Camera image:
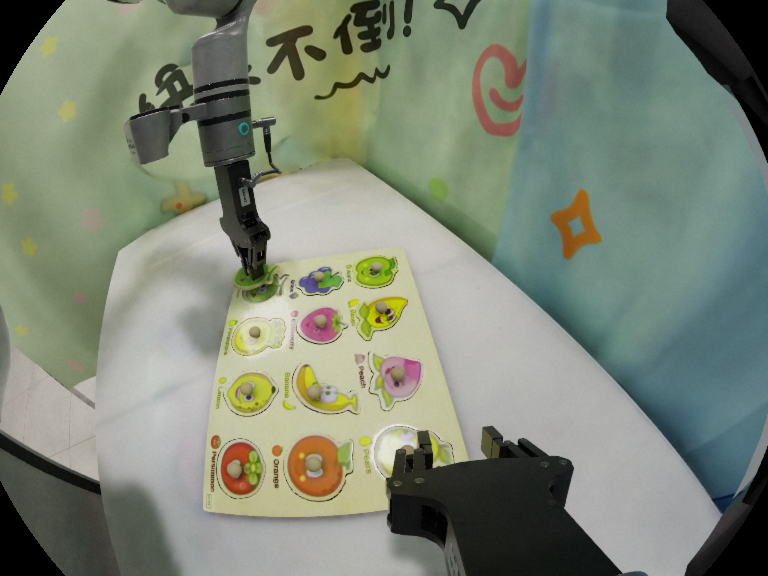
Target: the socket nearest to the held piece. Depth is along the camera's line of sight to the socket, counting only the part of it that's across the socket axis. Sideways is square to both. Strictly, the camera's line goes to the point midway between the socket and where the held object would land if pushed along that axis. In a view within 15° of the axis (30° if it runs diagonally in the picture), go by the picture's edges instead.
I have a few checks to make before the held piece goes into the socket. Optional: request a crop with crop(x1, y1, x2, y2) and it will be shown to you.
crop(210, 220, 320, 330)
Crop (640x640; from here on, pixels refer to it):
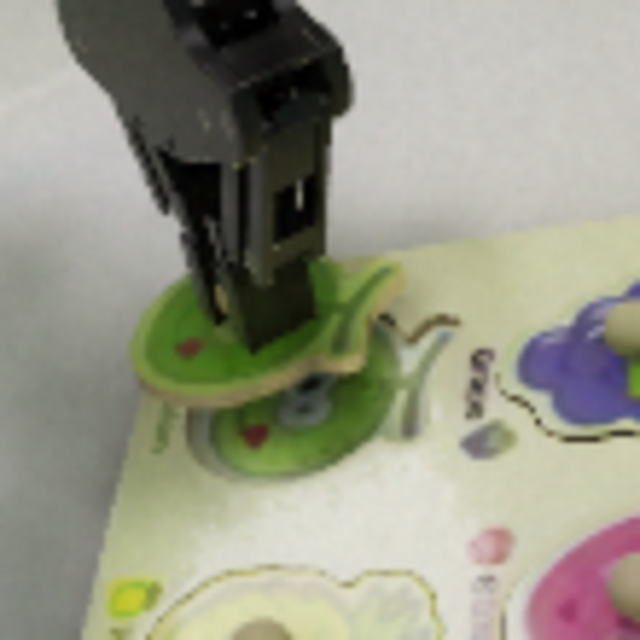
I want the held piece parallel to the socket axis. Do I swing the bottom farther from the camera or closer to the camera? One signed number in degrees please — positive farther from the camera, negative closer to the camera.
5.4
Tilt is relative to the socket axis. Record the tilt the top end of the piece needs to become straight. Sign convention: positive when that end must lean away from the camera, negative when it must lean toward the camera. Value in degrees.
-5.4°
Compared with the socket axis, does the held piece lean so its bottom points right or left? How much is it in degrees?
5.5° left
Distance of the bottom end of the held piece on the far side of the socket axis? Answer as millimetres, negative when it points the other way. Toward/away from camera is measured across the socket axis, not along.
17.7
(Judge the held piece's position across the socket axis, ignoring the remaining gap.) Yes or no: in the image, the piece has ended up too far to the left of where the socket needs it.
Yes
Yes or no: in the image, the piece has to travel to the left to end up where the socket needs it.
No
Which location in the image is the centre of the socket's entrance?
[323, 382]
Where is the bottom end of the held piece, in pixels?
[271, 326]
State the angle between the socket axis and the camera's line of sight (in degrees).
50.0
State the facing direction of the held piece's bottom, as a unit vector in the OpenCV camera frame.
[0.00, 0.78, 0.62]
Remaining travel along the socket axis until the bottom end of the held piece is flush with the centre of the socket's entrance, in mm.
5.9 mm
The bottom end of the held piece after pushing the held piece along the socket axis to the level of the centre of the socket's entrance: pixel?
[279, 345]
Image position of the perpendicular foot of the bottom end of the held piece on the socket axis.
[314, 362]
